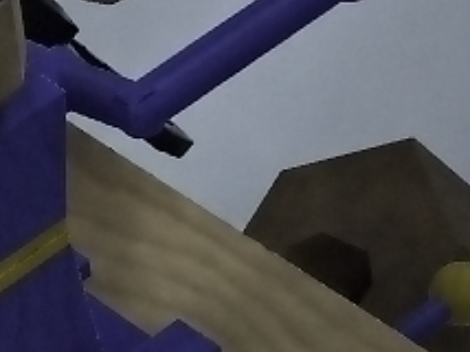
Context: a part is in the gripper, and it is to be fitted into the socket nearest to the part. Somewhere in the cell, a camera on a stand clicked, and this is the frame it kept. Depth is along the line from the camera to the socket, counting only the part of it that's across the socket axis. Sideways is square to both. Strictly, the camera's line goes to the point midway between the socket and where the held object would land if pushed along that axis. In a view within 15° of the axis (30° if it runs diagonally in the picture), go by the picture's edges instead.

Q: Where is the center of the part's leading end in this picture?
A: (186,150)

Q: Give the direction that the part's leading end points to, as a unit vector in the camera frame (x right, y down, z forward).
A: [0.69, 0.51, 0.51]

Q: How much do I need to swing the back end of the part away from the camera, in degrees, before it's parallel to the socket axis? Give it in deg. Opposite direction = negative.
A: -9.2

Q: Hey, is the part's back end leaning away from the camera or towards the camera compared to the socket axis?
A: Away

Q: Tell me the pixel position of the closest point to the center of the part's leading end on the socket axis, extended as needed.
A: (202,178)

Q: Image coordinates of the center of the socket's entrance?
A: (324,274)

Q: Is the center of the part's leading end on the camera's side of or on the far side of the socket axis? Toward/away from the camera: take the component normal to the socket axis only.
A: Far side

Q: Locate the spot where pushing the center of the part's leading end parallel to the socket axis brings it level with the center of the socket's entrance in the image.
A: (307,247)
